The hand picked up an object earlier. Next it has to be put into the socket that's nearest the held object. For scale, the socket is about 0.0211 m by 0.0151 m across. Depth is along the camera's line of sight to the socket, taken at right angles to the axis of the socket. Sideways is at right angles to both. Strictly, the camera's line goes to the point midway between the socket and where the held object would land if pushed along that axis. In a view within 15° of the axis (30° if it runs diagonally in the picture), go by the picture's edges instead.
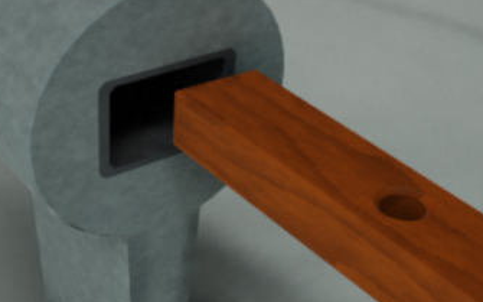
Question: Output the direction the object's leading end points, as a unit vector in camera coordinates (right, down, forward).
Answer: [-0.70, -0.42, 0.58]
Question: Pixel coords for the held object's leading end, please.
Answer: [214, 105]
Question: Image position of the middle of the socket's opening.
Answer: [169, 112]
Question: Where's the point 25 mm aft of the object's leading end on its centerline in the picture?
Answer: [315, 176]
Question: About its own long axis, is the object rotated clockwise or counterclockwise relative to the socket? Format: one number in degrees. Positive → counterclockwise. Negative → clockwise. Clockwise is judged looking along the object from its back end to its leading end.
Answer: -2
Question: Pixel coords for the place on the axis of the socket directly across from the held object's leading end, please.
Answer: [182, 123]
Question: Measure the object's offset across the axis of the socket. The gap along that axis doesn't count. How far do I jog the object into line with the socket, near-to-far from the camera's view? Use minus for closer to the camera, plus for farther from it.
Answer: -2.9 mm
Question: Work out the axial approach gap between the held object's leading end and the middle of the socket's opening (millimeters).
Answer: 3.6
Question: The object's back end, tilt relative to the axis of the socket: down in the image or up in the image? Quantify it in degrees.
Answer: 3° up
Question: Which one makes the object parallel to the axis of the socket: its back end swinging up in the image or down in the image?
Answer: down
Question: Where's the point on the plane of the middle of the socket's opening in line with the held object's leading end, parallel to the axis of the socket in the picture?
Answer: [201, 95]
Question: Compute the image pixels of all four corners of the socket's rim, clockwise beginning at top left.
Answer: [109, 88], [227, 55], [221, 132], [109, 170]
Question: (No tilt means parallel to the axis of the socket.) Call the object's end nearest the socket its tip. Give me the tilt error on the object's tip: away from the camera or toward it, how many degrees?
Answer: Away from the camera, 2°
